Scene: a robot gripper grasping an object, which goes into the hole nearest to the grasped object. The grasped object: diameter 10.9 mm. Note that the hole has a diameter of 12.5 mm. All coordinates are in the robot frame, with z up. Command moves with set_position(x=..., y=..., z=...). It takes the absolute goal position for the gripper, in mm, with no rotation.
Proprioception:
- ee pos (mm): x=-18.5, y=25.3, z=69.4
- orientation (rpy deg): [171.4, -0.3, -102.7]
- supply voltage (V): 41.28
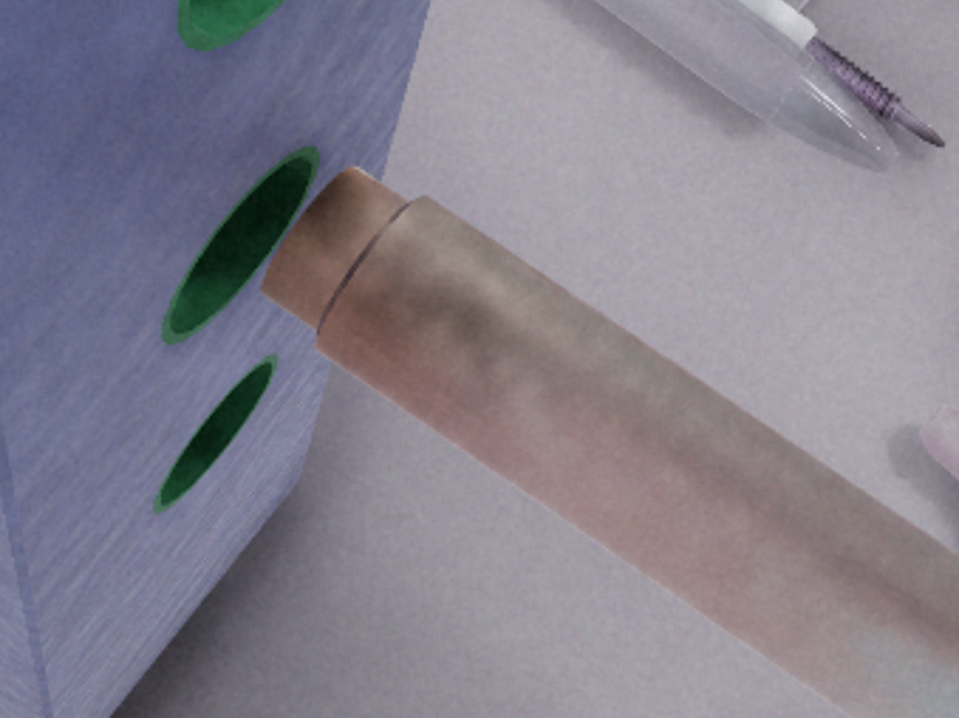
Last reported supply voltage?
41.28 V
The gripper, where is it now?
x=-18.5, y=25.3, z=69.4
